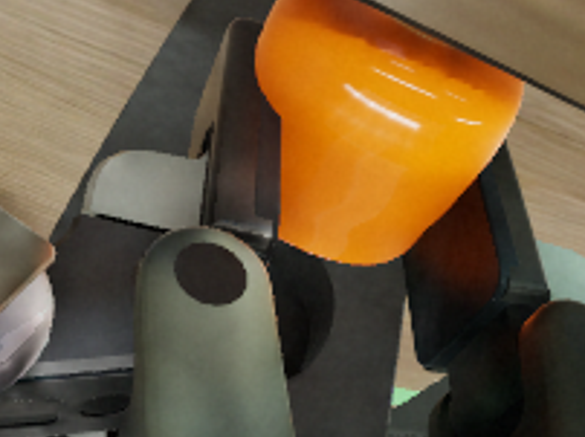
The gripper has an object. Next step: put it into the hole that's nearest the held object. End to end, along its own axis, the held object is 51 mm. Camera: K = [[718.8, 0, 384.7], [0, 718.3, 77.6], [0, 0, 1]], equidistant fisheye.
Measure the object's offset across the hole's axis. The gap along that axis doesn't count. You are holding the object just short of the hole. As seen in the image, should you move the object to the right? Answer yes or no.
No
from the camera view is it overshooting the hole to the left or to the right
to the right
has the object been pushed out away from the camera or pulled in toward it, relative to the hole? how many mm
pushed out away from the camera, 2.0 mm
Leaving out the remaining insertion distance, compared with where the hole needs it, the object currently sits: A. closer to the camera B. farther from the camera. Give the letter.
B
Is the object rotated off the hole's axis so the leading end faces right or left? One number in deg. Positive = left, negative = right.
-1
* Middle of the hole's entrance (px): x=239, y=288
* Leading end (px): x=323, y=175
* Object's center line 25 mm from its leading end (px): x=397, y=54
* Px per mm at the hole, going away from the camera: 4.6
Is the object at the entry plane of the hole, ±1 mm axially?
No
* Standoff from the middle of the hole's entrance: 34.4 mm
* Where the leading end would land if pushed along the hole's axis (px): x=252, y=286
